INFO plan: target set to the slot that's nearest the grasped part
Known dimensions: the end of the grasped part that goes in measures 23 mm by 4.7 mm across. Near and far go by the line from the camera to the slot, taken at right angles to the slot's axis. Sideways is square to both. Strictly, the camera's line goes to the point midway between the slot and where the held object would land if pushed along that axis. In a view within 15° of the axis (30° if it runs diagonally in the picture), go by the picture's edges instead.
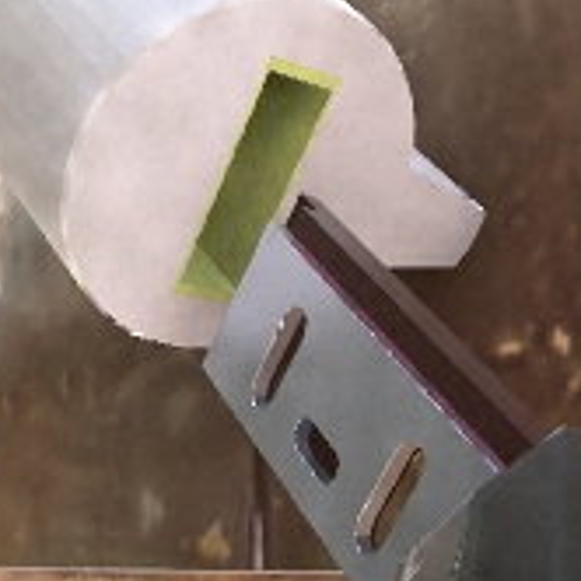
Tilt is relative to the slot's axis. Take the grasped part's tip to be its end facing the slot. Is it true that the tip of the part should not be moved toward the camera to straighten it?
No
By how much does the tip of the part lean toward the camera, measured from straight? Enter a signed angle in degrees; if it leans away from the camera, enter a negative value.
-8°
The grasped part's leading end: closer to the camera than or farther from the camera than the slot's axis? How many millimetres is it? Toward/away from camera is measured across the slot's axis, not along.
1.7 mm farther
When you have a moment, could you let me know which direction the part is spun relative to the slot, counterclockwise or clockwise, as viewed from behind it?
Clockwise
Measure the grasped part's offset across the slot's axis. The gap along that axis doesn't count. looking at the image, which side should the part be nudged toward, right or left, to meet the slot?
right
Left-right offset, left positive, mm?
6.8 mm
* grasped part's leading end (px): [258, 284]
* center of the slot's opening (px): [252, 188]
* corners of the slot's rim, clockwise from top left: [269, 69], [332, 90], [237, 292], [176, 282]
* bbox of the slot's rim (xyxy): [176, 69, 332, 292]
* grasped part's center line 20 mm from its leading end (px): [334, 376]
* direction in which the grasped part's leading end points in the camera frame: [-0.47, -0.58, 0.67]
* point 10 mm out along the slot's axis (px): [293, 233]
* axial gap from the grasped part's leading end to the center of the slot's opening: 10.4 mm
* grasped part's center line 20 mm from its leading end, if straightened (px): [347, 388]
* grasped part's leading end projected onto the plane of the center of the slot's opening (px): [217, 236]
